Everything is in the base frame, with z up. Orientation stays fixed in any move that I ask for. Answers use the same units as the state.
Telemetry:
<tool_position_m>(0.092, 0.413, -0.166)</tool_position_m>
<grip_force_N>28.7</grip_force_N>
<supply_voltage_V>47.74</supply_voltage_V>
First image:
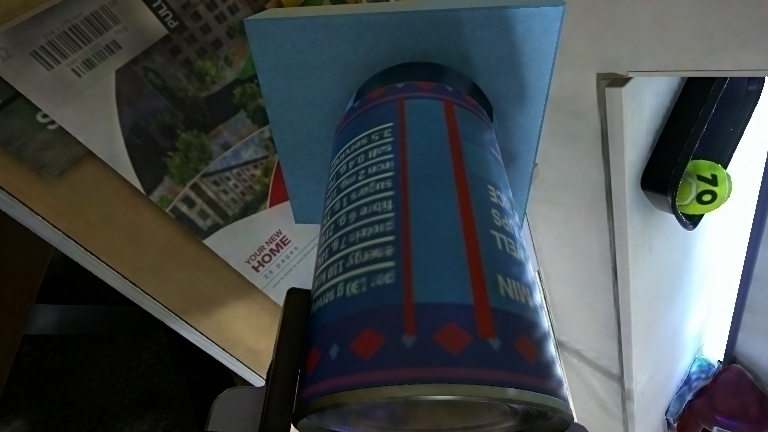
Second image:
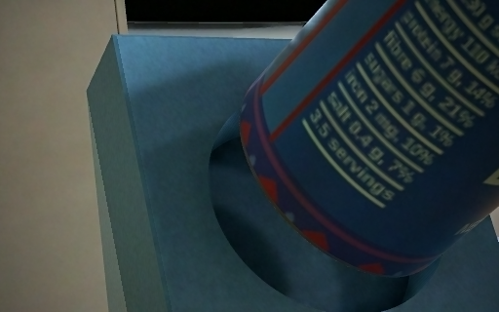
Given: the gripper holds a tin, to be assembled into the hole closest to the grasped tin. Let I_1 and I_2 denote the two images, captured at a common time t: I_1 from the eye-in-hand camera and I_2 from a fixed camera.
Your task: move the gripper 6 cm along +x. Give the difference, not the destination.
(0.060, 0.000, 0.000)
